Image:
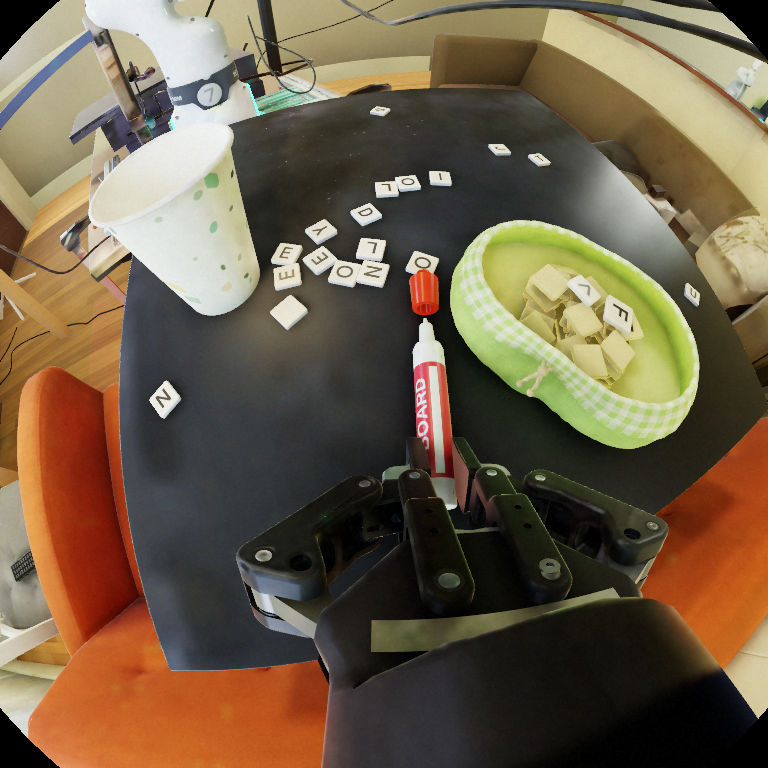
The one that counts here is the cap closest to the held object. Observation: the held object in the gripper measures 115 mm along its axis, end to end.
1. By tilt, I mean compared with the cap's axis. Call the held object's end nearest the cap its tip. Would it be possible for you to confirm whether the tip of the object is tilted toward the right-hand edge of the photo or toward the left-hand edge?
It is tilted toward the left-hand edge.
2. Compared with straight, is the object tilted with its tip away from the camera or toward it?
It's tilted with its tip away from the camera.
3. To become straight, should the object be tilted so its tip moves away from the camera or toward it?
It should be tilted so its tip moves toward the camera.
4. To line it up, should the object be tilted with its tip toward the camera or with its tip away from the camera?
Tilt it 10° with its tip toward the camera.
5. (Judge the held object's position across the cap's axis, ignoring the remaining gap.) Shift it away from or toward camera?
Toward
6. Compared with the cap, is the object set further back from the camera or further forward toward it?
Further back
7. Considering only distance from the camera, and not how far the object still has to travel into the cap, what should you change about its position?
Move it closer to the camera
